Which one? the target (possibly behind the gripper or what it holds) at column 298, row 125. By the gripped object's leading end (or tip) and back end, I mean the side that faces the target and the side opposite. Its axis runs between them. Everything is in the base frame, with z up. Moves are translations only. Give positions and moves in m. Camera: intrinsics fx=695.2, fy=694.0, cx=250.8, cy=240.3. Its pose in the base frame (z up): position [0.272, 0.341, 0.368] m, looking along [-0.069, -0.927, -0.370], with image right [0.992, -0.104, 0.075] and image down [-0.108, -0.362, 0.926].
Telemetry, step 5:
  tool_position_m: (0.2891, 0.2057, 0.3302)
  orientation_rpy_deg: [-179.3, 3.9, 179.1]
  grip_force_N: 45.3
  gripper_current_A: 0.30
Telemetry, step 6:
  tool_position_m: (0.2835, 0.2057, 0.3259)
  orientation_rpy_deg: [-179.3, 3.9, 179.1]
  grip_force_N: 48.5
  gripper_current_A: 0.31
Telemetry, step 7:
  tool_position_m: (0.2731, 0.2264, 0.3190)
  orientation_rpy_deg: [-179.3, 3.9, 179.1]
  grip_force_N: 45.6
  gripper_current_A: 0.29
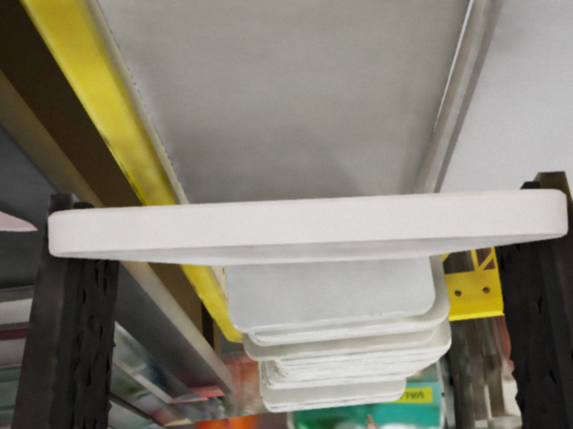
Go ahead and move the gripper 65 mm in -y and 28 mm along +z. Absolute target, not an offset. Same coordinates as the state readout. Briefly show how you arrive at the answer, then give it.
Now at (0.2731, 0.2264, 0.3190)
Move by (0.0000, -0.0650, 0.0280)
x: 0.2731 + 0.0000 = 0.2731
y: 0.2264 - 0.0650 = 0.1614
z: 0.3190 + 0.0280 = 0.3470
Final answer: (0.2731, 0.1614, 0.3470)

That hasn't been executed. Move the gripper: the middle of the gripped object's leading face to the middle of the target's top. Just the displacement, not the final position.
(0.0013, 0.0031, -0.0287)
